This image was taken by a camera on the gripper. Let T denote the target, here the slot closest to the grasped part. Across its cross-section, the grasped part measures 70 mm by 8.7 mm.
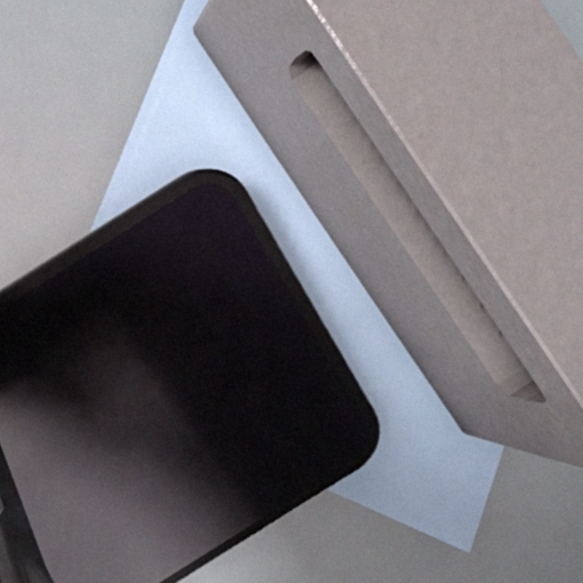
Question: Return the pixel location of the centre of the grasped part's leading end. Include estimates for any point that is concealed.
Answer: [306, 300]
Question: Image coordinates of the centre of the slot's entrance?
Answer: [411, 229]
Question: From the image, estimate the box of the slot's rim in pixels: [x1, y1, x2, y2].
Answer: [283, 45, 551, 405]
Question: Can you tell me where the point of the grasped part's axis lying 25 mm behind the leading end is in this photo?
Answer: [201, 366]
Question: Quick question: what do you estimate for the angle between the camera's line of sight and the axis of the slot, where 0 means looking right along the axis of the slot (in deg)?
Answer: 64 deg
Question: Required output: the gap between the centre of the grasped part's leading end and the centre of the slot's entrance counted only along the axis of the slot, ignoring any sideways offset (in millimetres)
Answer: 16.4 mm
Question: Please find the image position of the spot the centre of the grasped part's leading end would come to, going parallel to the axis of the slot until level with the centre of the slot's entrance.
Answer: [375, 255]
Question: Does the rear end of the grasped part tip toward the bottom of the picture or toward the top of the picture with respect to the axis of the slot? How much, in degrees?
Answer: Up, 1 deg
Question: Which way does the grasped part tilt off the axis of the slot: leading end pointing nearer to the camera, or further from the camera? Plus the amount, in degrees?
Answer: Further, 1 deg
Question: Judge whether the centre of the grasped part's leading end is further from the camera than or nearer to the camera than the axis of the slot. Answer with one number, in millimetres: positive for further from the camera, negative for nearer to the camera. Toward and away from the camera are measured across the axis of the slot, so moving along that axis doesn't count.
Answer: +18.3
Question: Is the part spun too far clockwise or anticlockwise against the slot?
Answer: clockwise
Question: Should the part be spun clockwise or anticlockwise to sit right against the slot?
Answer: anticlockwise
